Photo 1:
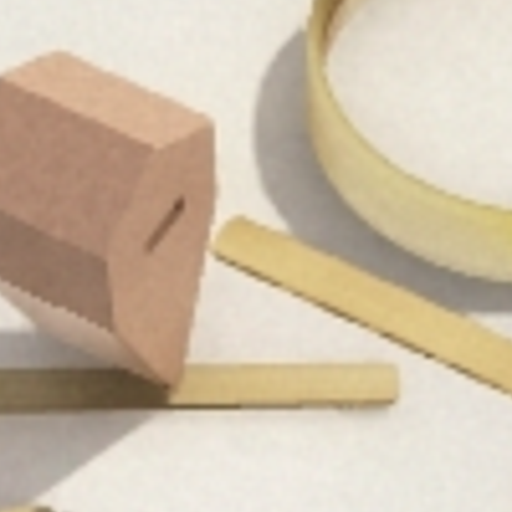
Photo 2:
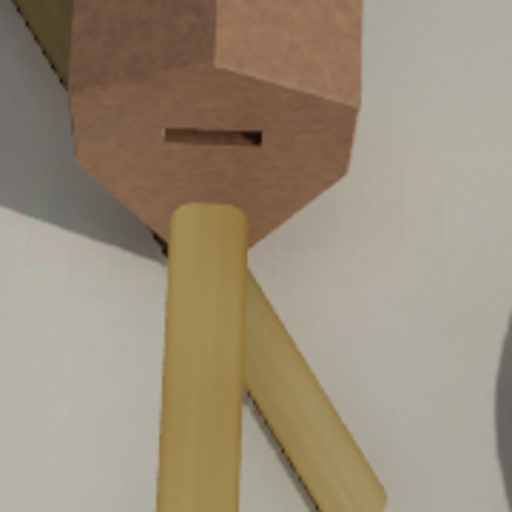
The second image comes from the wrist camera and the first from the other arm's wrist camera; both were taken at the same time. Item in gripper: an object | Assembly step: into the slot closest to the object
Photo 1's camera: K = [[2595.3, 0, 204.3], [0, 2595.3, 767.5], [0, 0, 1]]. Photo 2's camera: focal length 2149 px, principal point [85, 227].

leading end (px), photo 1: [219, 233]
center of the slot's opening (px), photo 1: [164, 226]
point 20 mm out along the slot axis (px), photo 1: [262, 272]
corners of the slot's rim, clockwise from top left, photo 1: [182, 194], [183, 210], [146, 258], [145, 242]
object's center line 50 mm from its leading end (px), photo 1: [476, 351]
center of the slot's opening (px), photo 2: [212, 137]
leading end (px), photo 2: [209, 206]
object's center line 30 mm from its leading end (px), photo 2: [199, 446]
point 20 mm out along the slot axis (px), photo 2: [206, 287]
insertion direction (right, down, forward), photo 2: [0.06, -0.93, 0.37]
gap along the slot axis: 11.5 mm
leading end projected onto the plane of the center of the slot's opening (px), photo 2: [213, 119]
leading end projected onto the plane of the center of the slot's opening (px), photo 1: [162, 207]

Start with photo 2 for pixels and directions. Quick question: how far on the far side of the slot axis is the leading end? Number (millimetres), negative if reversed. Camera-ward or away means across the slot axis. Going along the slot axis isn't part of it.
-5.3
